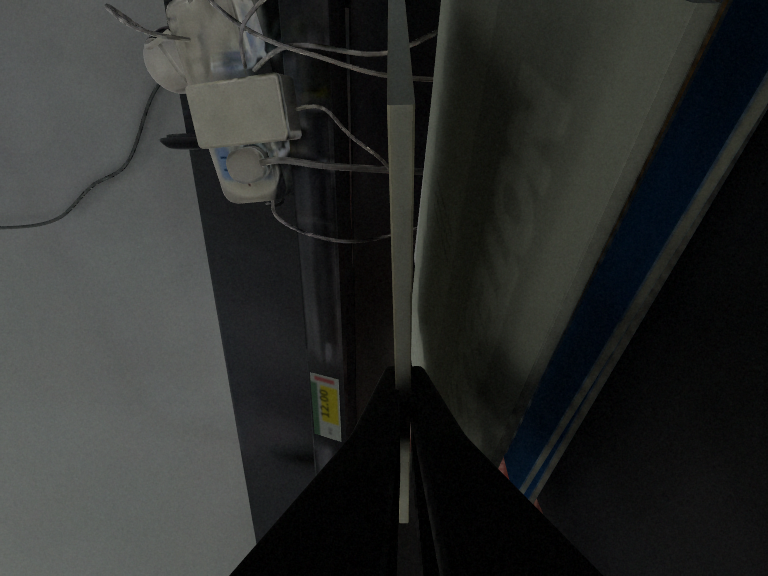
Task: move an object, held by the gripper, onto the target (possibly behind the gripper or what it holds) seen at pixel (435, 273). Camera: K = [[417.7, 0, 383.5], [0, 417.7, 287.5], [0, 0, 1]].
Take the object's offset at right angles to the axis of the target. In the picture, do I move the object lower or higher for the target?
Move it higher in the picture.
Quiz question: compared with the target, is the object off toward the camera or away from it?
Toward it
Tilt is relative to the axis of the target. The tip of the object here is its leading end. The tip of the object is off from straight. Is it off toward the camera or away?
toward
